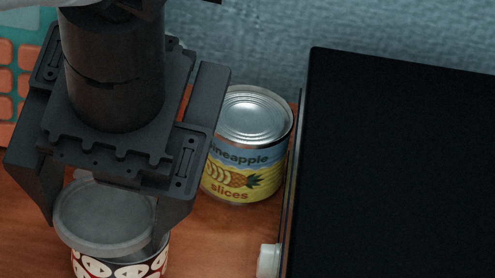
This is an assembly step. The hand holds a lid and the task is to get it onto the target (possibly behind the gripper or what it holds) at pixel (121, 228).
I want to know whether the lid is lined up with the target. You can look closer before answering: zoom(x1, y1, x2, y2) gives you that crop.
zoom(0, 8, 270, 278)
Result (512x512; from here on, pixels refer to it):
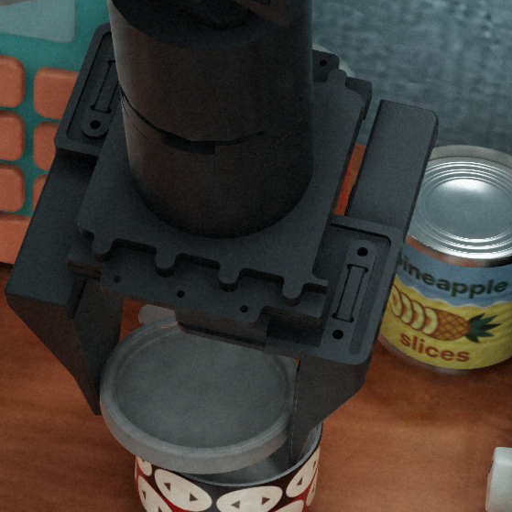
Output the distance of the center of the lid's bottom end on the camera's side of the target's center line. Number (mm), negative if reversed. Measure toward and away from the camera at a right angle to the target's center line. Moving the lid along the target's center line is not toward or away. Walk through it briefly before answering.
Leading end at (200, 401), target at (230, 417)
Gap along the axis ≈ 12.1 mm
Pushed straight on, it lands at (199, 425)
Its miss has a component of 10.0 px closer to the camera
Scale that way ≈ 2.16 px/mm
Offset = 10.0 / 2.16 = 4.6 mm
Final answer: 4.6
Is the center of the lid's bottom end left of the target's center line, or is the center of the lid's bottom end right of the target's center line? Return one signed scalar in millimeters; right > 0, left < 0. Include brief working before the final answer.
Leading end at (200, 401), target at (230, 417)
Gap along the axis ≈ 12.1 mm
Pushed straight on, it lands at (199, 425)
Its miss has a component of 30.9 px left
Scale that way ≈ 2.97 px/mm
Offset = 30.9 / 2.97 = 10.4 mm
Final answer: -10.4
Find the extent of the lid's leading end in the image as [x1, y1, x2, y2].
[99, 331, 300, 475]
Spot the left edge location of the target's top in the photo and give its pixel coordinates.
(136, 411)
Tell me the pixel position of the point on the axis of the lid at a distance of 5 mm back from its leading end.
(201, 390)
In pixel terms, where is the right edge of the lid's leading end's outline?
(301, 407)
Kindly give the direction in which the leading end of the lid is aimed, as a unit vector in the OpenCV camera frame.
[-0.11, 0.74, 0.67]
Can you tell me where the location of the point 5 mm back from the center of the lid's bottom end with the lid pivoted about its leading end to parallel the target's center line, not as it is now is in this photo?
(201, 390)
